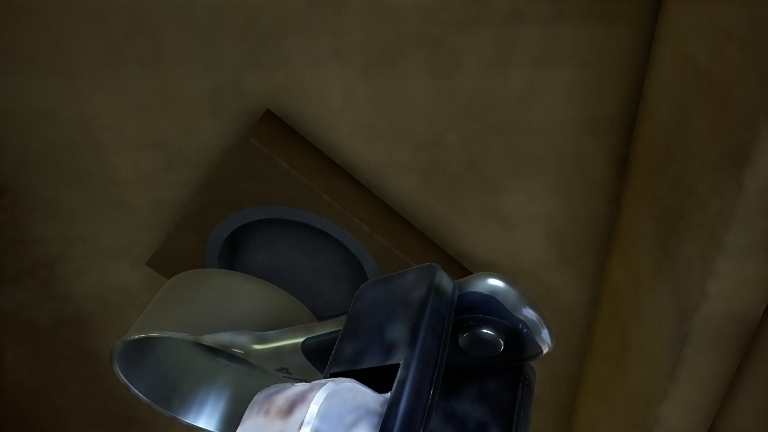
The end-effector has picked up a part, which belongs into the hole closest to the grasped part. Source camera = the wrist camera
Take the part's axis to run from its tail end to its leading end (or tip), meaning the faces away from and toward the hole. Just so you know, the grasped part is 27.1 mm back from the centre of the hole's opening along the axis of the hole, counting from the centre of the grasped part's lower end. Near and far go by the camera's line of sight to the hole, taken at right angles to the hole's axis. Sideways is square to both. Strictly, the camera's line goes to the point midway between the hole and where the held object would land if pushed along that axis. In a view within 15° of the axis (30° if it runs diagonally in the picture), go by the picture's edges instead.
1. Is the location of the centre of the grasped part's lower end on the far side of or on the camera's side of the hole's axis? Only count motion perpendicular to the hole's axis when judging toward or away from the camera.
Camera's side
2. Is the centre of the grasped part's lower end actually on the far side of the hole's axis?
No
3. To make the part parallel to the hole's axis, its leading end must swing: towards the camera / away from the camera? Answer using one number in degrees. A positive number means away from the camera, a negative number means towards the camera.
7.5
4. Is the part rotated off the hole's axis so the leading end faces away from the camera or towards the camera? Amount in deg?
Towards, 7.5°
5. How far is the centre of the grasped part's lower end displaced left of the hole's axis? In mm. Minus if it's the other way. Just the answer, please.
8.6
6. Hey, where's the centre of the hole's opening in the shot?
(293, 281)
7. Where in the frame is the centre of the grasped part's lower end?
(245, 321)
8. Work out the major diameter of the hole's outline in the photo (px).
159 px
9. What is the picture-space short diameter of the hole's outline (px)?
108 px
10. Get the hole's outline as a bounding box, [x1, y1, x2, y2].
[217, 218, 370, 334]
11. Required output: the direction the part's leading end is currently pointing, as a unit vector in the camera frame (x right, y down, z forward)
[0.20, -0.69, 0.70]
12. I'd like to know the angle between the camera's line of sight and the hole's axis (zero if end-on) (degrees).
47.6°
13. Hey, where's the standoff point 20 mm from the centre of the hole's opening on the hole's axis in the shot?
(274, 322)
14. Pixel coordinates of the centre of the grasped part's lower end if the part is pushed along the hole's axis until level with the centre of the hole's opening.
(274, 265)
